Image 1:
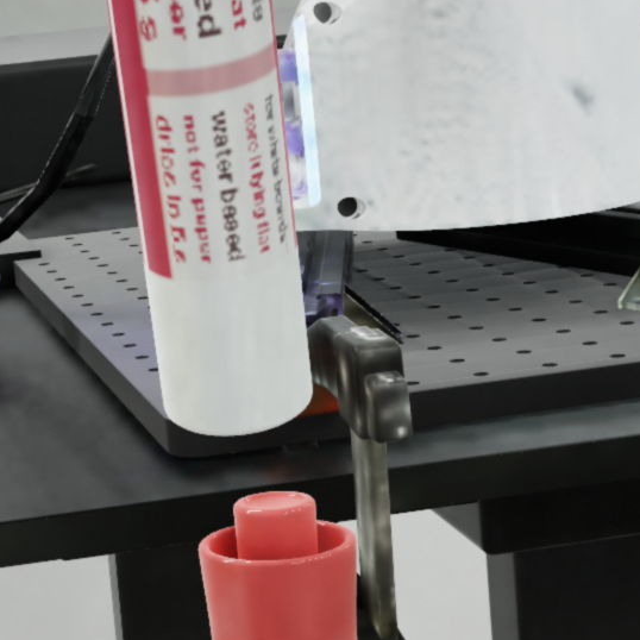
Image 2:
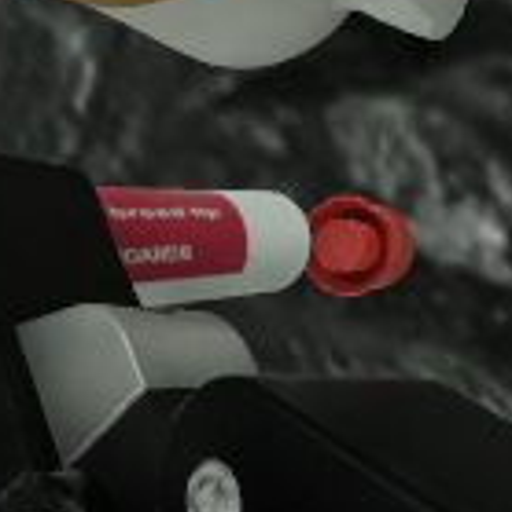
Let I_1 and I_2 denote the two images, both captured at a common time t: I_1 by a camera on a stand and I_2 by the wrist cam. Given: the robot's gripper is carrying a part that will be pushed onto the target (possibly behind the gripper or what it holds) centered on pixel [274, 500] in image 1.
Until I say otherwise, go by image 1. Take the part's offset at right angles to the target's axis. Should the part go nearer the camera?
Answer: No
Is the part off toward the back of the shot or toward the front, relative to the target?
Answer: Toward the front
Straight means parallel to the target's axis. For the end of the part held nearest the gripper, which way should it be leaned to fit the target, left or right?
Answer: right
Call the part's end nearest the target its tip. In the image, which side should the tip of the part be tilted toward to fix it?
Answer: Left
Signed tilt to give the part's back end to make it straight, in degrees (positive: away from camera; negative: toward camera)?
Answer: +14.3°
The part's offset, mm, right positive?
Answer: -3 mm
